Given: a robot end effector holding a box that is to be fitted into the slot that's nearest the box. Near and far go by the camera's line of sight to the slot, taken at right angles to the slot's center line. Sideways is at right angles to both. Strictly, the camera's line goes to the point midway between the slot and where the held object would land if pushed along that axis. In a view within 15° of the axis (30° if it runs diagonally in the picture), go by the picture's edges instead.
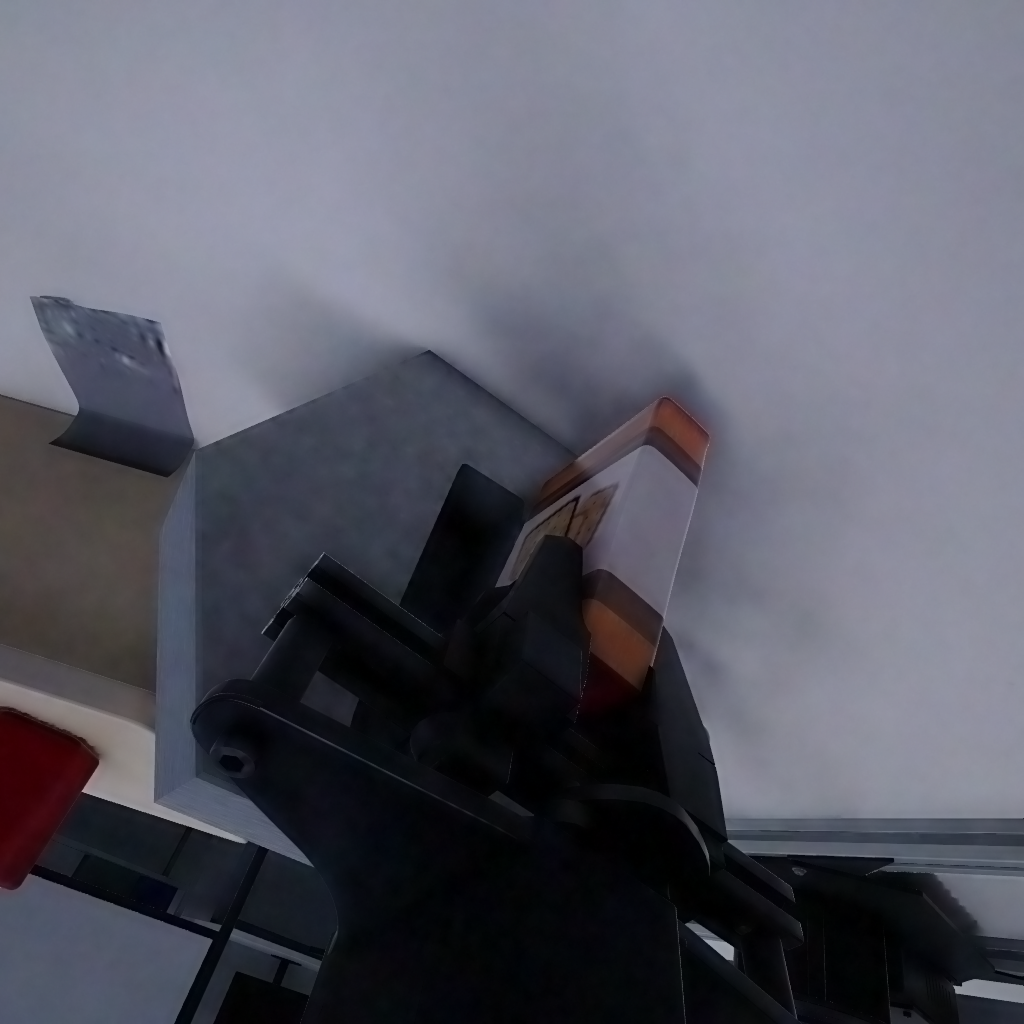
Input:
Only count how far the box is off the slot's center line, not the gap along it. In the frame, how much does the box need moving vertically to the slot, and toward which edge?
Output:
9.0 mm, toward the top edge

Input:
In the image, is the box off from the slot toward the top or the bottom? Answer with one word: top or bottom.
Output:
bottom

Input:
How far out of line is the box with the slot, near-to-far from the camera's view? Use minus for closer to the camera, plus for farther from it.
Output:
+18.6 mm

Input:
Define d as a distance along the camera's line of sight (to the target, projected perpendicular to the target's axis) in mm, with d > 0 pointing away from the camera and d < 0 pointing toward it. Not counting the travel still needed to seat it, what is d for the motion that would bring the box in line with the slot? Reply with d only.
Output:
-18.6

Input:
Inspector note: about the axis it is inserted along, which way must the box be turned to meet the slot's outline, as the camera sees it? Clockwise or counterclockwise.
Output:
counterclockwise

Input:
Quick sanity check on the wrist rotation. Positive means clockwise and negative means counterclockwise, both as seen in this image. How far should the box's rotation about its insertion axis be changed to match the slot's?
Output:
-6°
